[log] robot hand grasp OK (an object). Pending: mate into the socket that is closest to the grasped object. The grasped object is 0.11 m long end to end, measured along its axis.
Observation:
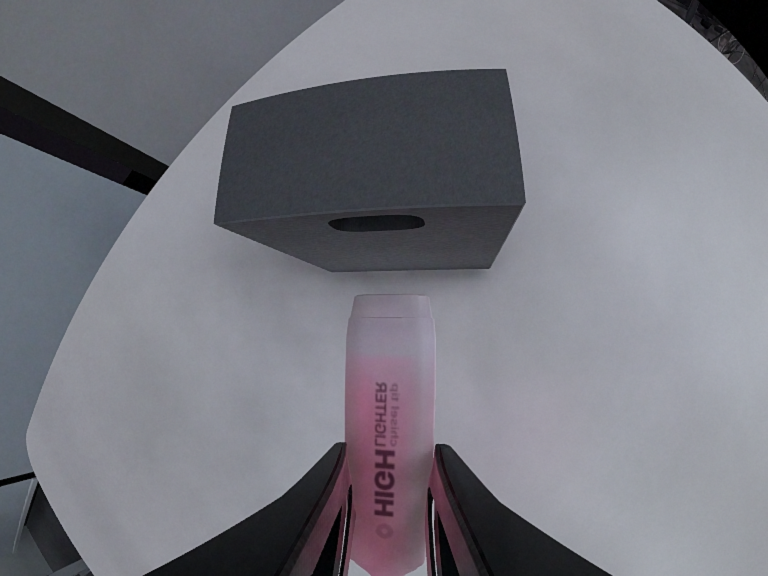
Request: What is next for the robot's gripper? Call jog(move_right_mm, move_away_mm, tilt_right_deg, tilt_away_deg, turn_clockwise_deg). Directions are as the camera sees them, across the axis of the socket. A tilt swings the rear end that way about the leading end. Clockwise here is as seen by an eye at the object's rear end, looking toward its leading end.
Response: jog(-4.3, -1.6, 1, 1, 0)
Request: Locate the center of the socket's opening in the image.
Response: [376, 223]
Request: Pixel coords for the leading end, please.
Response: [391, 295]
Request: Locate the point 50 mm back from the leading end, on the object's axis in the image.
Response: [388, 472]
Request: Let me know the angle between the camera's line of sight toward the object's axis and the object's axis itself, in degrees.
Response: 85 degrees
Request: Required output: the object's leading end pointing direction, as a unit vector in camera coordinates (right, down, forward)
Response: [0.01, -0.99, 0.11]
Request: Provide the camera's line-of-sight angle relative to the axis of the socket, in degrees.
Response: 74 degrees
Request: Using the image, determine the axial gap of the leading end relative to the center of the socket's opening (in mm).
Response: 20 mm
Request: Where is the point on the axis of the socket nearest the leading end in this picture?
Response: [375, 294]
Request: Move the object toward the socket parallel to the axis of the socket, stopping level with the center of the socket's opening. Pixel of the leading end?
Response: [391, 225]
